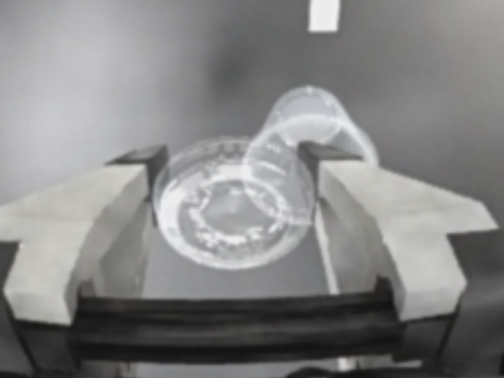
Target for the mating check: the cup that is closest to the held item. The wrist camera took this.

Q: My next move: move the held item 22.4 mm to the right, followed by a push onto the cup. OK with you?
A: No. Swing the held item's tail end 6° to the left and 3° nearer to the camera, pivoting on its leading end. Then make that move, and slide it straight on.

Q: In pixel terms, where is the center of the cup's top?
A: (310, 175)

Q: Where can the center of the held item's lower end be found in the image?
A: (234, 202)

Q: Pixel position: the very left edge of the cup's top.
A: (240, 171)

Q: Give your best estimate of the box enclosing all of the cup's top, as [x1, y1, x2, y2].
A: [240, 114, 379, 226]

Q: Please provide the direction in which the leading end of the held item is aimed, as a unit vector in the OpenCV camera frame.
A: [-0.02, -0.51, 0.86]

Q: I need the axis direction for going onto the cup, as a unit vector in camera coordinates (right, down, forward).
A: [0.09, -0.46, 0.88]

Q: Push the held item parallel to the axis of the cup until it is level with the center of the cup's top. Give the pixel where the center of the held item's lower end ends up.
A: (238, 171)

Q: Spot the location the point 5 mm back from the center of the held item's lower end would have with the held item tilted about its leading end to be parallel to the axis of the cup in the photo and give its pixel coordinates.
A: (232, 213)
